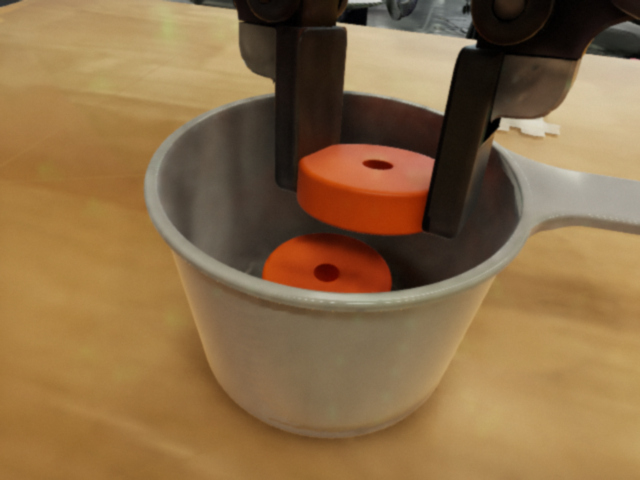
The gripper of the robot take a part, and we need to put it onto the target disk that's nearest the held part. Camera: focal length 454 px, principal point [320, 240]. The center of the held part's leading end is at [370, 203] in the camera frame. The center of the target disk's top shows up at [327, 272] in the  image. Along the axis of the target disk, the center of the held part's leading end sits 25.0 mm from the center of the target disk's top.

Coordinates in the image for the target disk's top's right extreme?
[392, 279]

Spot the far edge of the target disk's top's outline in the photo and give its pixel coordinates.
[333, 231]

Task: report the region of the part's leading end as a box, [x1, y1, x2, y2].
[296, 177, 446, 237]

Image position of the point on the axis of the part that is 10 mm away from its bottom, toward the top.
[376, 164]

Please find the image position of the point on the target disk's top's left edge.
[262, 265]

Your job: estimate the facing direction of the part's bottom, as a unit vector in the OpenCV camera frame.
[-0.07, 0.89, 0.46]

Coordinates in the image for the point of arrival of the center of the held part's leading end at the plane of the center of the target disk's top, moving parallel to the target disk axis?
[360, 274]

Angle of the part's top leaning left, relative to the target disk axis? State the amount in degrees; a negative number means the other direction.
0

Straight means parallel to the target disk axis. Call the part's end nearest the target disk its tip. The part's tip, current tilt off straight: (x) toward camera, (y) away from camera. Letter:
x

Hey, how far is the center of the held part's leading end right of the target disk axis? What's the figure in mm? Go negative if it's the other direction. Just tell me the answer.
10

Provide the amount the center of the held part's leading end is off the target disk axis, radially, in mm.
10
